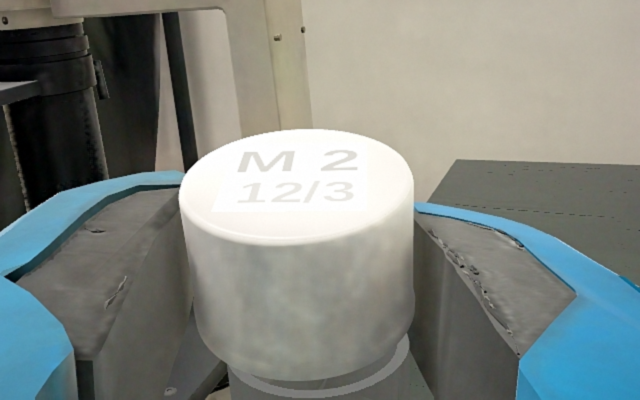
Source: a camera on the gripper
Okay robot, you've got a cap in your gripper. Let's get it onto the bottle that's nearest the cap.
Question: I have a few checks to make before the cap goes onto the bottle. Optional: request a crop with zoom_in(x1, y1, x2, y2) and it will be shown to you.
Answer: zoom_in(170, 40, 530, 400)
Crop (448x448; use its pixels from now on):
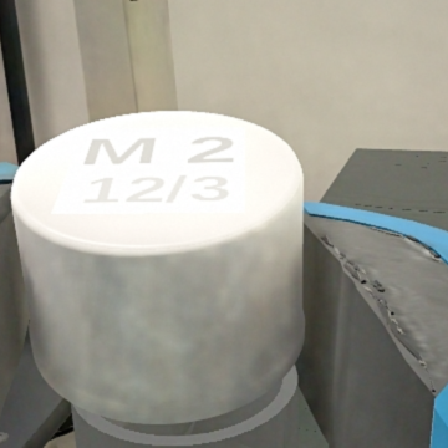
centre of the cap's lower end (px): [168, 323]
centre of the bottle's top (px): [183, 375]
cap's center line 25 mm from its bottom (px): [157, 180]
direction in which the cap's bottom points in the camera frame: [0.05, 0.86, 0.51]

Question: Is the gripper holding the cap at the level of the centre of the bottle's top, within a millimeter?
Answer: no
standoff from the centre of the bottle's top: 0.0082 m
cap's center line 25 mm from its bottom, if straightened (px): [156, 166]
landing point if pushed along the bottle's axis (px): [172, 370]
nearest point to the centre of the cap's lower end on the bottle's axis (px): [179, 328]

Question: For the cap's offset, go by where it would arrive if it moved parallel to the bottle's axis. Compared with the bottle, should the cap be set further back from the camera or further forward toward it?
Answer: Further forward

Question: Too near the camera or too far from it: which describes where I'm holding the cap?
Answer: Too far from it.

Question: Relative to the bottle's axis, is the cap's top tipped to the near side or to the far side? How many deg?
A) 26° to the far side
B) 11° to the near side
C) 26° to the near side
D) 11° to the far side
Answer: B

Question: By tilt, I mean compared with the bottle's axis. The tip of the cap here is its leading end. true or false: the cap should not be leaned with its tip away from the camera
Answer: true
